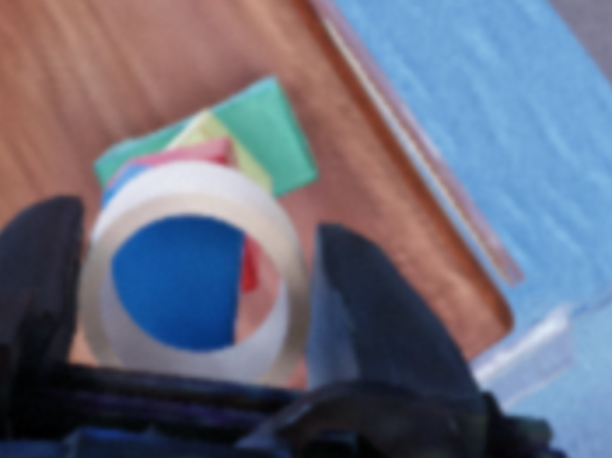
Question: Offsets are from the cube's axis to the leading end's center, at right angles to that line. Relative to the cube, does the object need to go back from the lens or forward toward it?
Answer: Back from the lens, 6.5 mm.
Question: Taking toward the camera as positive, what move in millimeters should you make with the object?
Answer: -6.5 mm
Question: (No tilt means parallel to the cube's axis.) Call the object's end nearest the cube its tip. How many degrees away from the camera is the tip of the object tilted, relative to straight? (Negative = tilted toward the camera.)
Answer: -7°
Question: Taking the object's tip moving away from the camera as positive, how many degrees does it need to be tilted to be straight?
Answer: 7°
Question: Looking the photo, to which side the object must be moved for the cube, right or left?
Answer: Left
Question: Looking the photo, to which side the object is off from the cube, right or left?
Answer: Right
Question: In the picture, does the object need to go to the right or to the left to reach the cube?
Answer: It needs to go to the left.
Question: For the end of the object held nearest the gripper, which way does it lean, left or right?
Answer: right
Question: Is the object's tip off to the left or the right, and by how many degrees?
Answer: The left, 6°
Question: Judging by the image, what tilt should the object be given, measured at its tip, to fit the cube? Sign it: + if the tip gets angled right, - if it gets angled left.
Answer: 6°
